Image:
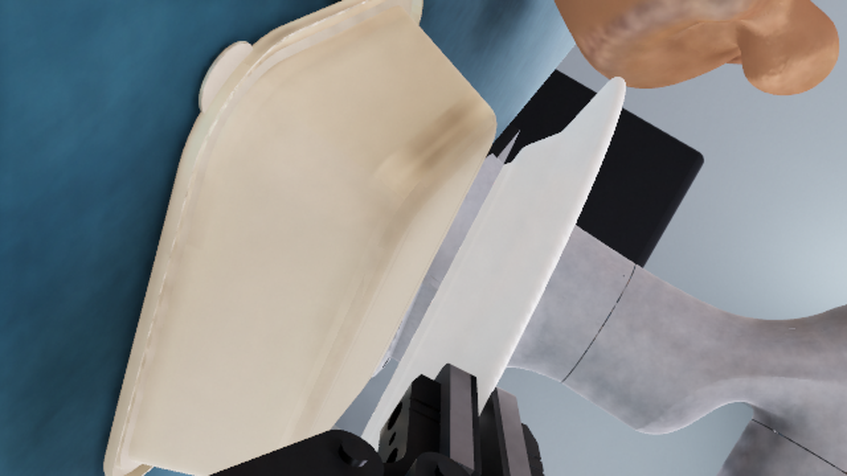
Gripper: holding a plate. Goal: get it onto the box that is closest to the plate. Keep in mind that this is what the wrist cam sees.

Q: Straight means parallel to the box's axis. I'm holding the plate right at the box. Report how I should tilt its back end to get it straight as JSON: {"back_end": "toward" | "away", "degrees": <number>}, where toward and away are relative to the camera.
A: {"back_end": "toward", "degrees": 5}

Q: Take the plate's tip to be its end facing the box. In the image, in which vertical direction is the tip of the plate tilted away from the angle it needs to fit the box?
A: Down

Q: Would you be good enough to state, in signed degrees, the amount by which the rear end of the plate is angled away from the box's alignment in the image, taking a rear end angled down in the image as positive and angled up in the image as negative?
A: -5°
